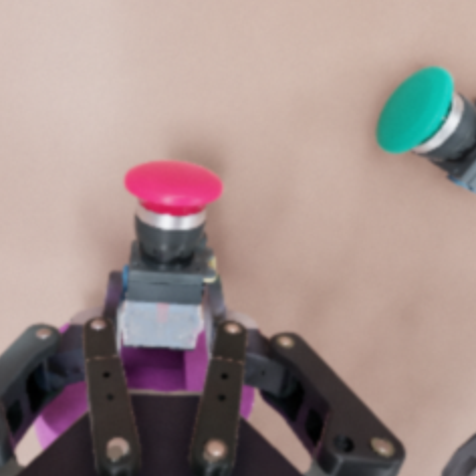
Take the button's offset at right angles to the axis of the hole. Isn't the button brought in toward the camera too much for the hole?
No

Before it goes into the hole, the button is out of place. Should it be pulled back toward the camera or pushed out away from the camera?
Pulled back

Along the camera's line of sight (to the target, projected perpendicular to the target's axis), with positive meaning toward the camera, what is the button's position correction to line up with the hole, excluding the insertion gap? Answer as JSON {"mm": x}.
{"mm": 9.5}

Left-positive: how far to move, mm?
4.5 mm

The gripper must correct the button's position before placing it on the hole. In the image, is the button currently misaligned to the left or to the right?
To the right
